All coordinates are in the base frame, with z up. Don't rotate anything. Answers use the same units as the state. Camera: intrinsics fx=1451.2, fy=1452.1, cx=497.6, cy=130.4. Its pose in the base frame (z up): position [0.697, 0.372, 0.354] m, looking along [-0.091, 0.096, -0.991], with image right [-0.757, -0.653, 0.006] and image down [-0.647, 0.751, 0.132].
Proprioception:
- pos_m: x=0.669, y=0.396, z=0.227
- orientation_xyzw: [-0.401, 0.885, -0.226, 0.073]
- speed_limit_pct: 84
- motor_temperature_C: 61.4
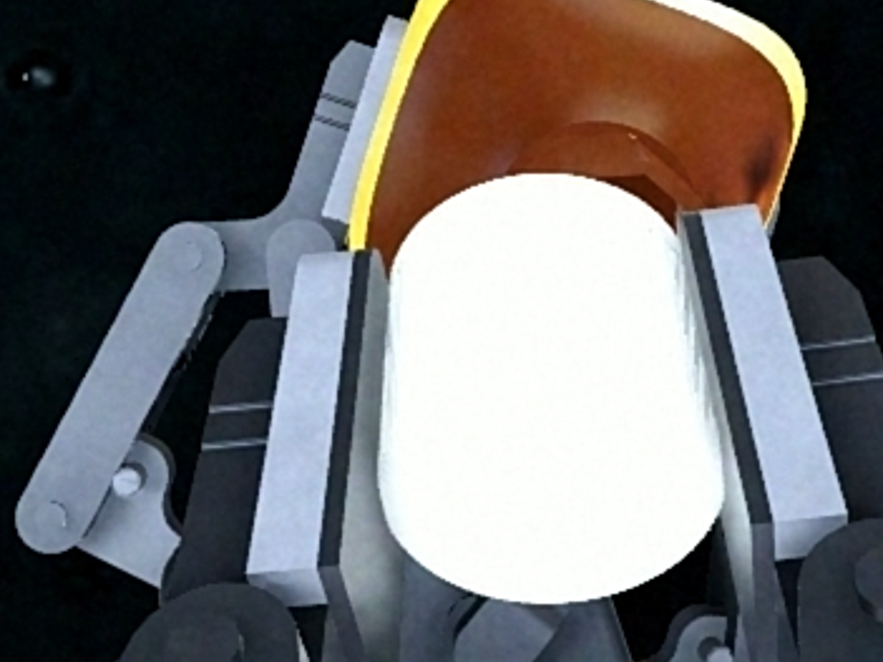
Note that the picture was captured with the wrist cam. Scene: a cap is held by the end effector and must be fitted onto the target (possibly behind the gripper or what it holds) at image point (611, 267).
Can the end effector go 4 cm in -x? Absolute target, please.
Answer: x=0.629, y=0.396, z=0.227
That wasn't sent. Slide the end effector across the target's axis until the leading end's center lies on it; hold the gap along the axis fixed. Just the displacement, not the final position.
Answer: x=-0.006, y=-0.005, z=0.000
